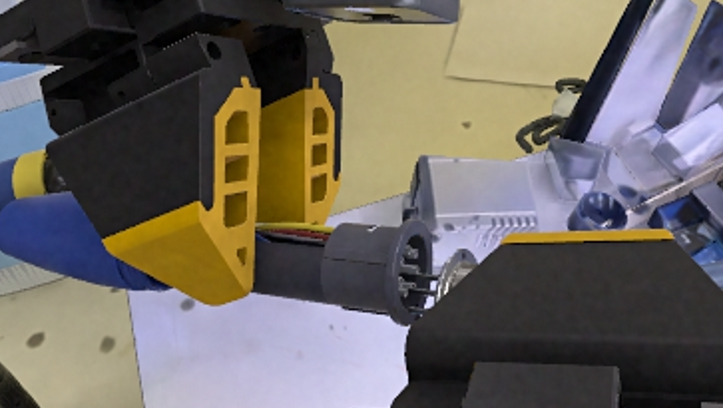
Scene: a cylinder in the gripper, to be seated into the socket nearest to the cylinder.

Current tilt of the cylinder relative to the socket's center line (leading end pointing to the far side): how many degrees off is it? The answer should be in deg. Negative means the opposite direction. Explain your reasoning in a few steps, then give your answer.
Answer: If it were straight, the cylinder would be seen about 68° from end-on
It's seen about 61° from end-on
Its tail end leans 68 - 61 = 7° to the near side, so its leading end points to the far side
Answer: 7
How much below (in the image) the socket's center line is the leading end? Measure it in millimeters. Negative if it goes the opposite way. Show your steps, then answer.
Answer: Leading end at (418, 296), socket at (414, 271)
Gap along the axis ≈ 1.5 mm
Pushed straight in, it lands at (413, 295)
Its miss has a component of 23.8 px toward the bottom of the picture
Scale that way ≈ 3.61 px/mm
Offset = 23.8 / 3.61 = 6.6 mm
Answer: 6.6
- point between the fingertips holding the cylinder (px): (616, 307)
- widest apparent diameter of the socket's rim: 76 px
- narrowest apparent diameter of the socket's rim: 27 px
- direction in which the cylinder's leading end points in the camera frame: [-0.88, 0.05, 0.47]
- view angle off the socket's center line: 68°
